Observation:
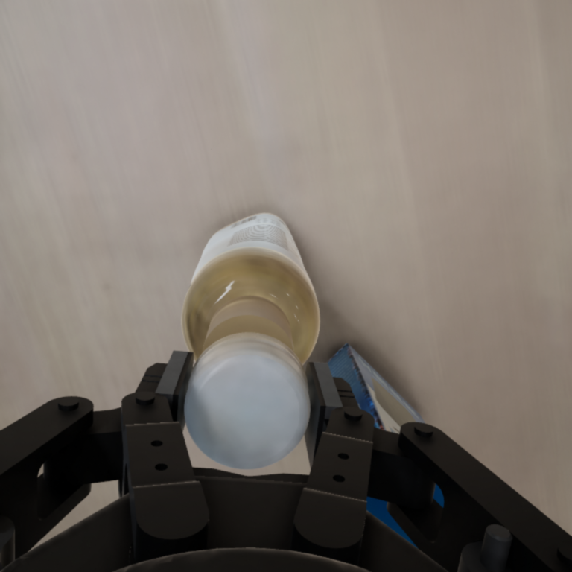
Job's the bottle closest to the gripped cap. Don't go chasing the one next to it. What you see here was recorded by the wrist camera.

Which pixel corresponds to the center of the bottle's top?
(248, 359)

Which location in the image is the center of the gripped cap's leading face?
(248, 389)

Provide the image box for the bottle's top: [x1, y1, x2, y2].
[201, 314, 294, 401]

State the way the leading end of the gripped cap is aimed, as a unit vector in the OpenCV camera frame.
[-0.05, -0.17, 0.98]

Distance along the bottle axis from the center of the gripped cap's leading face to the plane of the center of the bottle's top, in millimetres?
19 mm

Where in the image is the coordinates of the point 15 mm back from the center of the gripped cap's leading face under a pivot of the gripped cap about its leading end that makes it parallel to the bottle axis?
(247, 410)

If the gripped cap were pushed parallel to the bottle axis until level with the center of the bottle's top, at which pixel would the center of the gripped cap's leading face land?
(249, 367)

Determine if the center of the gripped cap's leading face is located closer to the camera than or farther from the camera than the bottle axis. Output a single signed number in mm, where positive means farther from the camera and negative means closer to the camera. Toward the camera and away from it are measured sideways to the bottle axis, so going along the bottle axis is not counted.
3

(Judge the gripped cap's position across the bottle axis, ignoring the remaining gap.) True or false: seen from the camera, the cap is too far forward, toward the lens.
False

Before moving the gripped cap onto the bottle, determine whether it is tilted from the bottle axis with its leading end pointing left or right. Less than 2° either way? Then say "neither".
neither

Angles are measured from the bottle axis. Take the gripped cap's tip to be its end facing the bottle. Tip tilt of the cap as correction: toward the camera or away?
As correction, the tip should be tilted 5° toward the camera.
